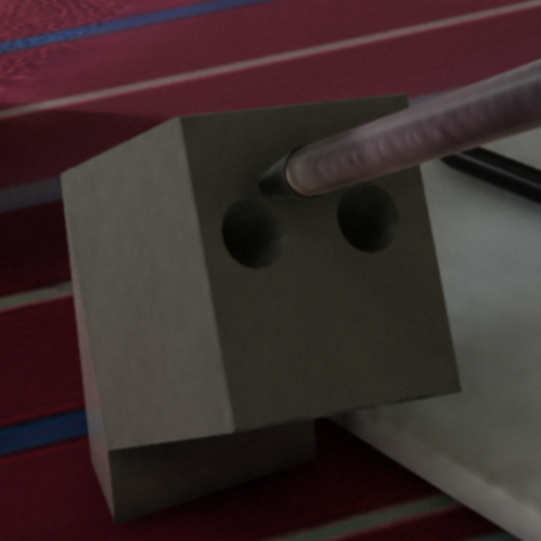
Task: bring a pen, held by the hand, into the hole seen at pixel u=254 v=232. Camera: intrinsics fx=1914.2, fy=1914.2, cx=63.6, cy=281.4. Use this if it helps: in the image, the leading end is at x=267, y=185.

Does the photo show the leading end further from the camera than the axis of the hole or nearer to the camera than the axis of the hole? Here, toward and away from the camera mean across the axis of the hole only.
further
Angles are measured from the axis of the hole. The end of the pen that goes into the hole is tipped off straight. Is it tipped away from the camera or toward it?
away
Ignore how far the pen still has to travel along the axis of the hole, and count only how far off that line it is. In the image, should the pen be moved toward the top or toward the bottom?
Bottom
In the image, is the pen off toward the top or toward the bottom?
Top
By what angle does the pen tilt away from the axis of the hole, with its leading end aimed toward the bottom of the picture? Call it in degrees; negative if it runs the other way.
-1
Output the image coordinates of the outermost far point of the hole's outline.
x=285, y=221
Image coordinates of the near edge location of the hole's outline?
x=223, y=243
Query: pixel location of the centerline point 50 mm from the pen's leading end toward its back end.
x=404, y=139
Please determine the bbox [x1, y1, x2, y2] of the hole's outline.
[222, 196, 286, 268]
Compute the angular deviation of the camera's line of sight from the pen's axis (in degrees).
22°
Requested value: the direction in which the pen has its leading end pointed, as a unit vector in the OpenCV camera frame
[-0.26, 0.07, 0.96]
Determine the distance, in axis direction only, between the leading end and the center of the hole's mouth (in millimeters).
1.0 mm
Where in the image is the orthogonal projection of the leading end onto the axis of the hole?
x=257, y=231
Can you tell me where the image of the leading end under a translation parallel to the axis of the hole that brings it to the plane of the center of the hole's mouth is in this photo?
x=264, y=186
